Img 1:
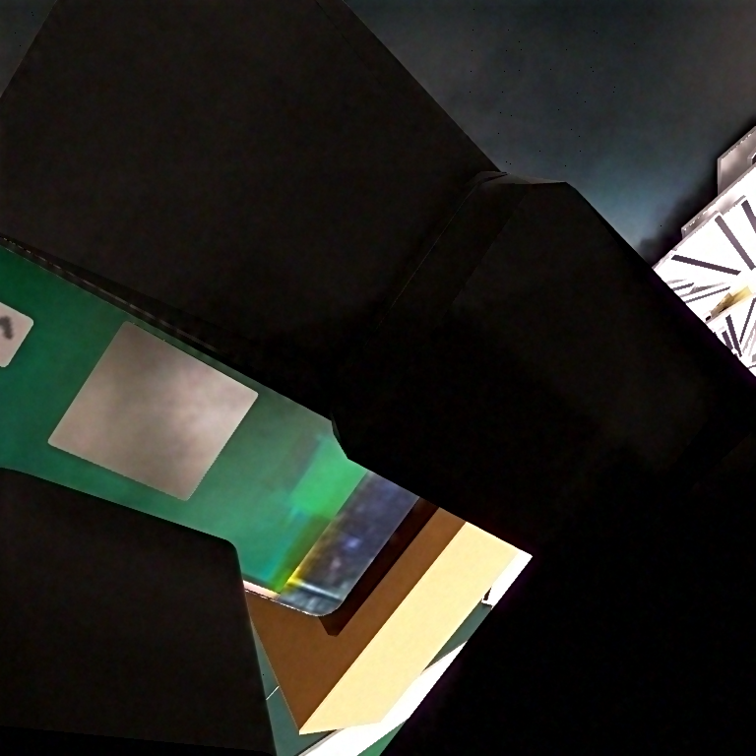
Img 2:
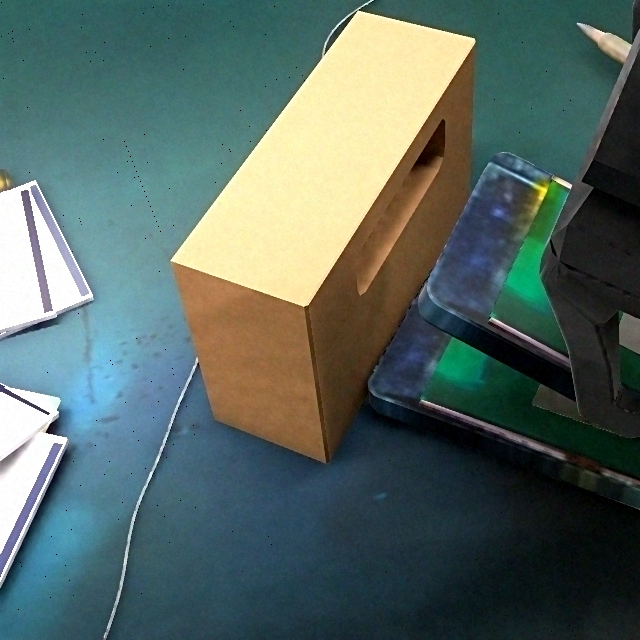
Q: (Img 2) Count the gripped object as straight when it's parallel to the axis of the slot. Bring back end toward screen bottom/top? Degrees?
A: Toward screen top, 11°

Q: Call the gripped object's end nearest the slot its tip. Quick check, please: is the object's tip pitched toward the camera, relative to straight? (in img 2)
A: Yes

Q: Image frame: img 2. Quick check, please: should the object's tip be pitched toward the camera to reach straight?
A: No

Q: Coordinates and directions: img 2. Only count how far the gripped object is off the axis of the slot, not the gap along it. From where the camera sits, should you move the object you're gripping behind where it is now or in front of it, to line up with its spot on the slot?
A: Behind
